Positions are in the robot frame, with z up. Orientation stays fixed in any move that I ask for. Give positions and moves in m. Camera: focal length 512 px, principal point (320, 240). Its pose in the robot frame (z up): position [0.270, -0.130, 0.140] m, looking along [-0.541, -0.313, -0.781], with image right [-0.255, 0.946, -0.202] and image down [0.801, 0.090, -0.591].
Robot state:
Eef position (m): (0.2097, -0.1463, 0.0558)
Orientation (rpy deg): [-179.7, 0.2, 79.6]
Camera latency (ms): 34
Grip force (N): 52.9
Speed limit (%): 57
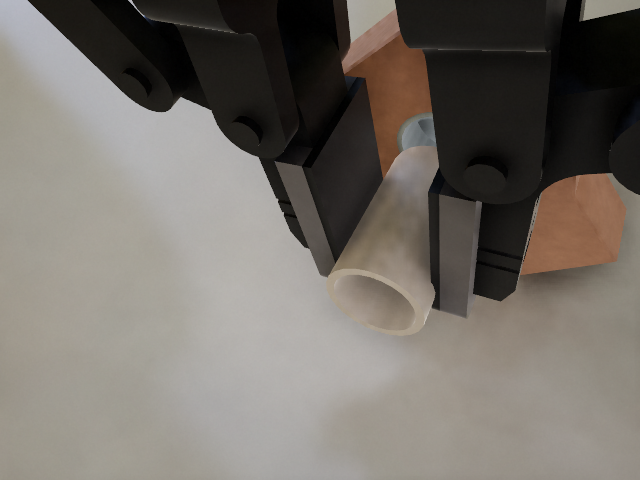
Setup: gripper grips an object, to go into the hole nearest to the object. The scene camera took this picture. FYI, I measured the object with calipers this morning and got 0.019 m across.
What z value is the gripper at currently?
0.0558 m

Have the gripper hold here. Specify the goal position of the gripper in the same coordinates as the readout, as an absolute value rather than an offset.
(0.2097, -0.1463, 0.0558)
